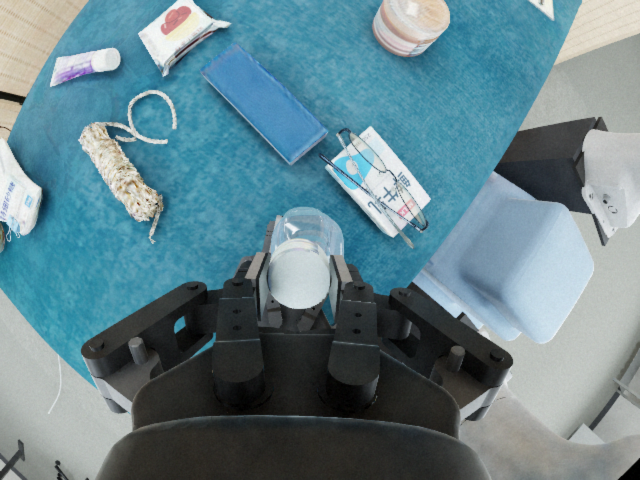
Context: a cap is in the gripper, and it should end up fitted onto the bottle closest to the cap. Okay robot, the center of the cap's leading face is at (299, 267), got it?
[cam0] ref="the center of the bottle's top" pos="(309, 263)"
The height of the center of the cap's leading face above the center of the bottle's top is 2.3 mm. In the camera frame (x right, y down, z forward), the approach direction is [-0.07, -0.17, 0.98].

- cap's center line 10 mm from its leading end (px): (299, 274)
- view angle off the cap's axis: 23°
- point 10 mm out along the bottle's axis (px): (309, 267)
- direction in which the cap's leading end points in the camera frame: [-0.06, -0.30, 0.95]
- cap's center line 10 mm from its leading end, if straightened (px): (299, 272)
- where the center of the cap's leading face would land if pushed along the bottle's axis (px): (299, 266)
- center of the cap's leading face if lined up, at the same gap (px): (309, 264)

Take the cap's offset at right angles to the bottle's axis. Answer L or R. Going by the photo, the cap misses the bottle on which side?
L

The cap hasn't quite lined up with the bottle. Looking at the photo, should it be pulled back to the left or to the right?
It should be pulled back to the right.

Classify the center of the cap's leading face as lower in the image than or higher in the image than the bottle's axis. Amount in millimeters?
1.6 mm lower

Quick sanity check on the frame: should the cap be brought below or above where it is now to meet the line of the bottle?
Above

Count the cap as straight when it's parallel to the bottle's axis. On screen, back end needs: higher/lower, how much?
Higher, 8°

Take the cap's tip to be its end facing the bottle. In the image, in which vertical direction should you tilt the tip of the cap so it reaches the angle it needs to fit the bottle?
Down
